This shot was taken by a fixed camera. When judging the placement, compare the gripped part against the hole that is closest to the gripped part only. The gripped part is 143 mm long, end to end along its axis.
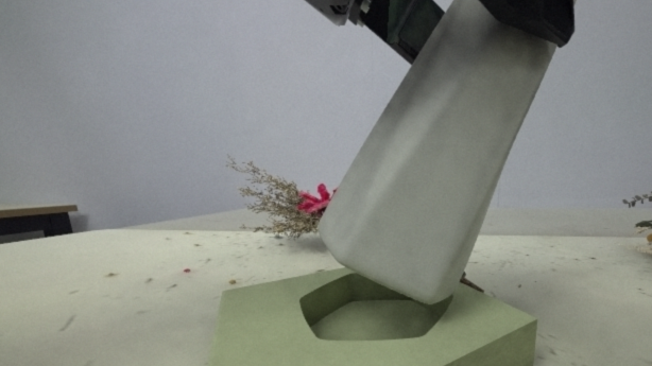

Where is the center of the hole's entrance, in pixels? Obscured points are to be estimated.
x=377, y=297

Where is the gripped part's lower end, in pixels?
x=386, y=261

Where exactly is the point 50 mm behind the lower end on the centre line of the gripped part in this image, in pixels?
x=431, y=170

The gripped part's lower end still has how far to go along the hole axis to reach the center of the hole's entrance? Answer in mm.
17 mm

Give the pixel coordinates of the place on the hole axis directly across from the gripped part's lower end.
x=376, y=263

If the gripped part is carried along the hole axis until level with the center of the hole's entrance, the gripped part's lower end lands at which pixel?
x=386, y=294

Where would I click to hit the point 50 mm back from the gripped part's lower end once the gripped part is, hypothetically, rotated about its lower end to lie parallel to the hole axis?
x=383, y=158

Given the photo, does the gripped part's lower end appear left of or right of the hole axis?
Right

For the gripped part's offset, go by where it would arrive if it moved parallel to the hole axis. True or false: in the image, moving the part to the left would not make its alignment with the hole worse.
True

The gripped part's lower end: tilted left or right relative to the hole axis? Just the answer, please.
Left
